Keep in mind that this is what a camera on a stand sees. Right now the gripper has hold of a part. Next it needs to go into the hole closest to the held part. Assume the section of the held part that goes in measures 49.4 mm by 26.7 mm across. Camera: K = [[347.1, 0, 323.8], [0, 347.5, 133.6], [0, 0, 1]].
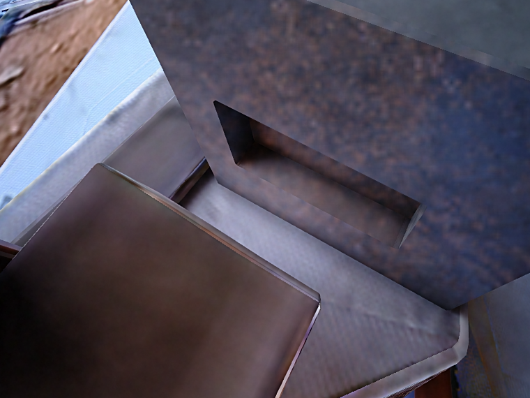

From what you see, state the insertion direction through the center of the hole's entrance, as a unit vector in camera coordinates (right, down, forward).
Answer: [0.48, -0.71, 0.51]

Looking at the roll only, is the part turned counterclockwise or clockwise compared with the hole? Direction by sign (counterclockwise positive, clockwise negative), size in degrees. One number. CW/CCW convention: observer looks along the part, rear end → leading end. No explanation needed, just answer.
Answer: -5

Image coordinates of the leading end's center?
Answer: [221, 230]

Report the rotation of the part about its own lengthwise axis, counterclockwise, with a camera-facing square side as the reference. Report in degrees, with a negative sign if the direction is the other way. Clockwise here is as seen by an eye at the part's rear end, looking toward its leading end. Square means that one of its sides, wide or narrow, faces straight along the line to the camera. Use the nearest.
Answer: 17

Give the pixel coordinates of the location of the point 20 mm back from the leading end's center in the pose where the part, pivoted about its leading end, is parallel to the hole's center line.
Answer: [151, 326]

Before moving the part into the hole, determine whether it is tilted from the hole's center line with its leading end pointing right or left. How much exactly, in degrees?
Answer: Left, 3 degrees

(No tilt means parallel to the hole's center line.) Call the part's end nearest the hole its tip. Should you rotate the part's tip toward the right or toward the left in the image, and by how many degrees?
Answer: Toward the right, 3°

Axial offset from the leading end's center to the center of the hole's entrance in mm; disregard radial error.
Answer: 23 mm

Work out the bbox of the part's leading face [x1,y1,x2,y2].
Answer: [95, 157, 325, 294]

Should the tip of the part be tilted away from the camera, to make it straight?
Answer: Yes

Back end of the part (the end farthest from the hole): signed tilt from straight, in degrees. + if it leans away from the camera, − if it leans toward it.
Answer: 11°

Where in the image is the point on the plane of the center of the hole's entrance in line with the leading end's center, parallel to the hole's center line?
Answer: [281, 150]

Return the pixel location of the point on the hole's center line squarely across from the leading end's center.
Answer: [259, 260]

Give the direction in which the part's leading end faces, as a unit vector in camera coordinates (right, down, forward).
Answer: [0.47, -0.81, 0.34]

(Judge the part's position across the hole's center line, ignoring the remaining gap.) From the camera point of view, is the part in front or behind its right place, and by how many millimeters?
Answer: In front, 5 mm

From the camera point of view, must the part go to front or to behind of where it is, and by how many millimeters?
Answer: To behind, 5 mm

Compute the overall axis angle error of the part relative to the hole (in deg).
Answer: 11 degrees
